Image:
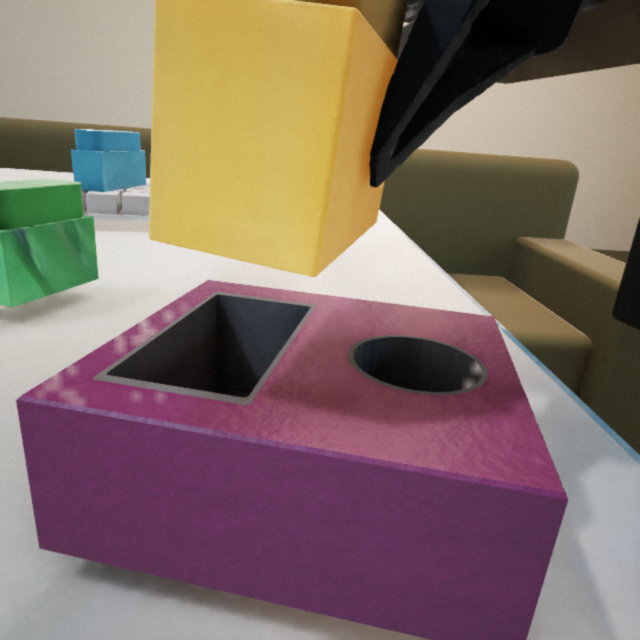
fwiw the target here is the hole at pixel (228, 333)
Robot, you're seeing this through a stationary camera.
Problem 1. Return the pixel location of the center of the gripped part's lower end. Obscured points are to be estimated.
(287, 229)
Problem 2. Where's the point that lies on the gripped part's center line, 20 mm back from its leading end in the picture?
(300, 135)
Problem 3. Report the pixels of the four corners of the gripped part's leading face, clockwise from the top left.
(146, 239), (272, 201), (376, 223), (315, 278)
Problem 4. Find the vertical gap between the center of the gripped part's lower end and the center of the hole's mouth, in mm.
33
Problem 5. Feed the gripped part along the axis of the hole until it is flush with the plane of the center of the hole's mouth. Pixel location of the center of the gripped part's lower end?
(281, 362)
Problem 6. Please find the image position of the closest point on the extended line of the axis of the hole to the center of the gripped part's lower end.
(229, 214)
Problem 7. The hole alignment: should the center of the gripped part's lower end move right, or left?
left
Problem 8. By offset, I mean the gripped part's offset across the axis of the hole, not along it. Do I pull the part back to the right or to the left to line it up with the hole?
left
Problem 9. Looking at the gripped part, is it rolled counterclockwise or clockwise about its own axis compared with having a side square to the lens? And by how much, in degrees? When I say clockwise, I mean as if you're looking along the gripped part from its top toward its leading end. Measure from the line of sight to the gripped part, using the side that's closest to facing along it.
17° clockwise
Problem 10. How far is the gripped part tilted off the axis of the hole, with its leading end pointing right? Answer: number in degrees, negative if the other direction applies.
-4
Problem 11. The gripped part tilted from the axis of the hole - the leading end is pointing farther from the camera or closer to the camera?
farther
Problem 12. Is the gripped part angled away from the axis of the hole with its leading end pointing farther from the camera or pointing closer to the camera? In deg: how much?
2° farther
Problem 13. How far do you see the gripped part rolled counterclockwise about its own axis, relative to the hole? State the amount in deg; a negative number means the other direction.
-4
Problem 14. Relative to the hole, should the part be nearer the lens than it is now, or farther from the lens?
Farther
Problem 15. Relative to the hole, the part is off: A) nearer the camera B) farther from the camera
A
